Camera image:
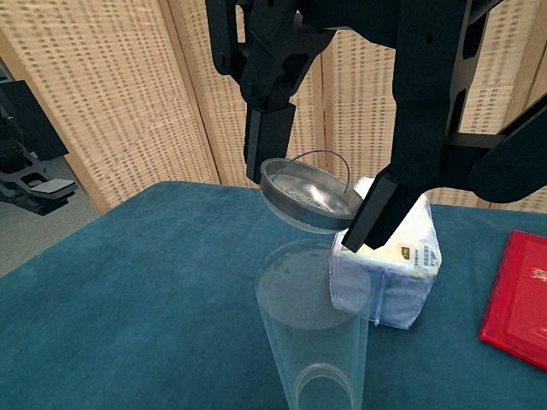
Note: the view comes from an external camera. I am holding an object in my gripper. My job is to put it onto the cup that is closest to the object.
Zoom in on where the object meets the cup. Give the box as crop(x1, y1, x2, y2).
crop(160, 130, 420, 390)
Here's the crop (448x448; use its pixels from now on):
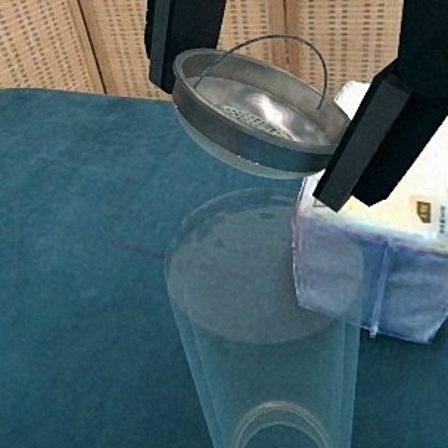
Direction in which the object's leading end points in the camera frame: [-0.33, 0.82, 0.47]
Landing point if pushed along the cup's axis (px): x=257, y=250
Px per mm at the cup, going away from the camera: 2.3
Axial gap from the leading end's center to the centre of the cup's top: 47 mm
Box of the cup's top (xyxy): [163, 186, 363, 343]

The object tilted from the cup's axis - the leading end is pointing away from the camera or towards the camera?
Towards

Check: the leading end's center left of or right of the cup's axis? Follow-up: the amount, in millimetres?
1 mm left
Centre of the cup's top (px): x=259, y=250
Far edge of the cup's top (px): x=251, y=186
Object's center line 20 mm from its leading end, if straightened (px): x=237, y=73
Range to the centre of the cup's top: 15.2 cm
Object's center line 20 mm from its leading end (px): x=274, y=75
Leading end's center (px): x=244, y=137
